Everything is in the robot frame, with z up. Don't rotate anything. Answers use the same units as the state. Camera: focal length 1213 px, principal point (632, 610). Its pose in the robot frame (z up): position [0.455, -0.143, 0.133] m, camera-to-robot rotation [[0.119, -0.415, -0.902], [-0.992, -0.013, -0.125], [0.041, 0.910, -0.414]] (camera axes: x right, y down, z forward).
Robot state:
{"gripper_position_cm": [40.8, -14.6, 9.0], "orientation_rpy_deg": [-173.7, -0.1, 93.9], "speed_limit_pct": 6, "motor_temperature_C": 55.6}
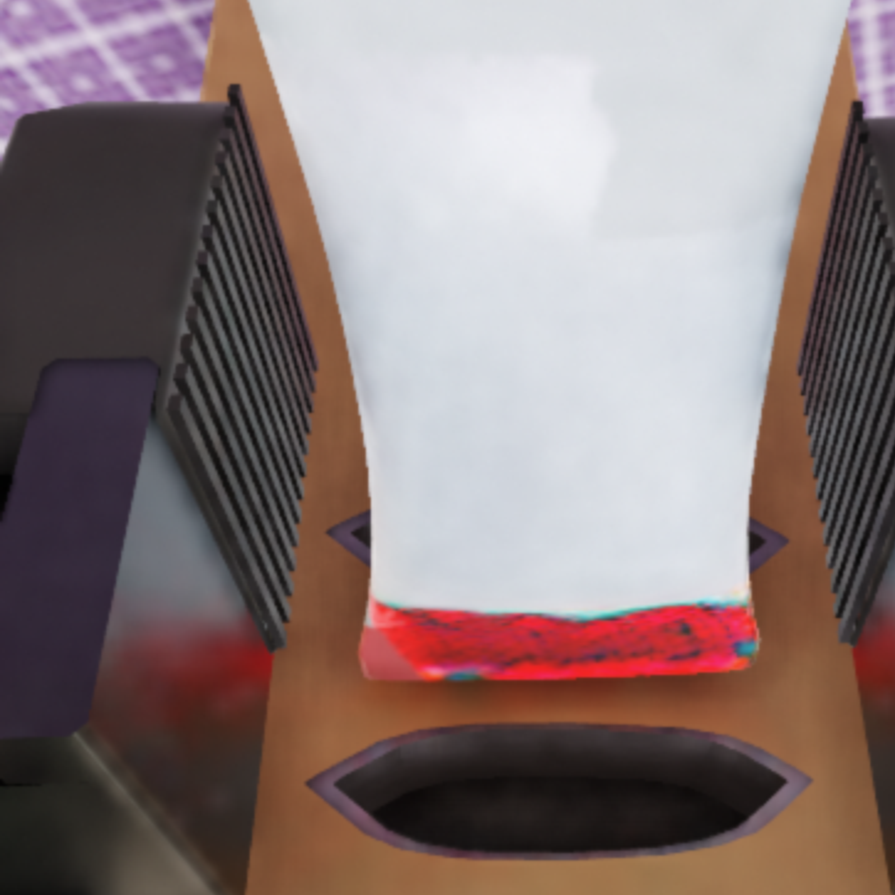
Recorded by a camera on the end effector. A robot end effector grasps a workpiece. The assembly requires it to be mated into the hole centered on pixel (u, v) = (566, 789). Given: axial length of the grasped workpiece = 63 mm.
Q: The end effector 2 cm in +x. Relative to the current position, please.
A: [2.0, 0.0, 0.0]
